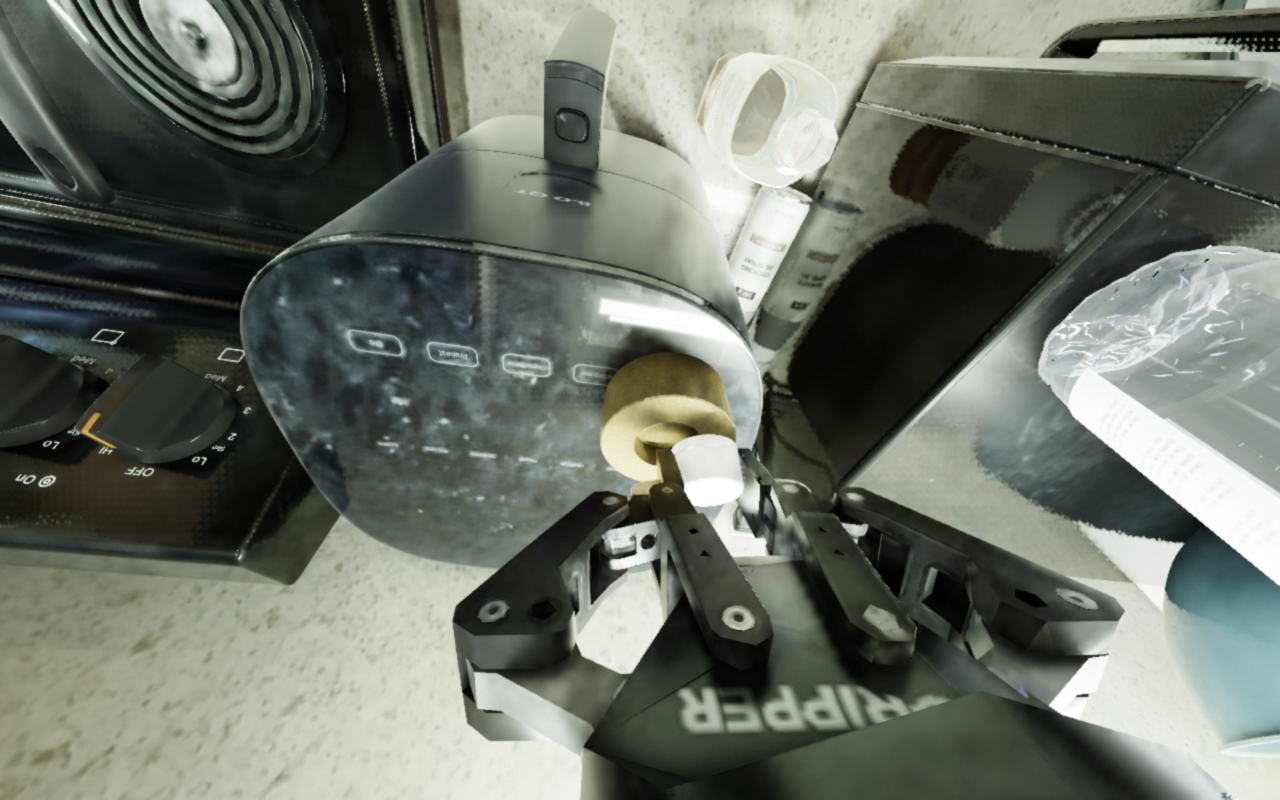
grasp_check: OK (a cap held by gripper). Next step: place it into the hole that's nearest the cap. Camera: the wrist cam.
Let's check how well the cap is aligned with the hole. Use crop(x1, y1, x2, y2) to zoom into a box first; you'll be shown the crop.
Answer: crop(600, 310, 850, 560)
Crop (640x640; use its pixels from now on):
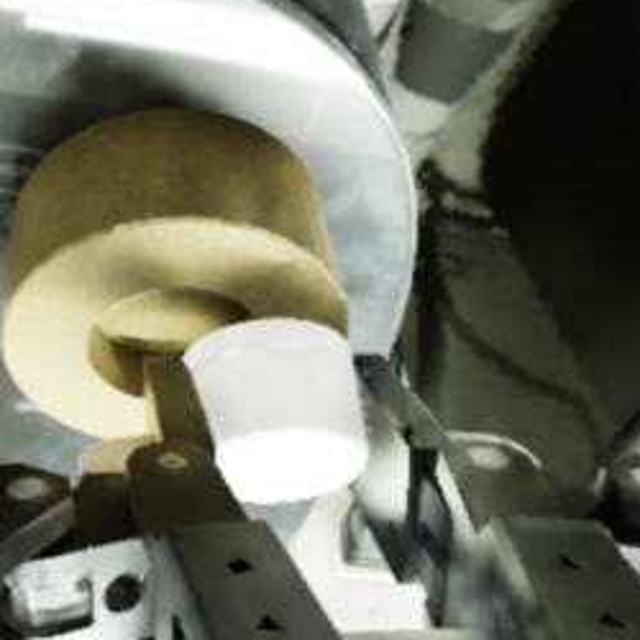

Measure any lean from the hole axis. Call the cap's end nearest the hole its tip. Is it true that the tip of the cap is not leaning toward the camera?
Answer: No

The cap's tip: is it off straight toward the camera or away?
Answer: Toward, by 10°.

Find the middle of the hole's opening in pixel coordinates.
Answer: [174, 347]

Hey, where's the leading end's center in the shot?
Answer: [264, 362]

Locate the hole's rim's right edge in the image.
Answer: [262, 338]

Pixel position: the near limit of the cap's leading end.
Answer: [262, 318]

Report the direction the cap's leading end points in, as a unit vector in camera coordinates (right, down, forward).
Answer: [-0.02, -0.80, 0.60]

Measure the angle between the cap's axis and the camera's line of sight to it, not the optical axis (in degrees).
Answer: 61

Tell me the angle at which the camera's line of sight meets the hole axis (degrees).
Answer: 50

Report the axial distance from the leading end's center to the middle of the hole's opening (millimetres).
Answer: 4

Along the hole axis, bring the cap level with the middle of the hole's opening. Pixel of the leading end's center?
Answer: [261, 343]

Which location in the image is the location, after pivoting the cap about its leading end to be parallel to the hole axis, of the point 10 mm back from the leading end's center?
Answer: [272, 410]
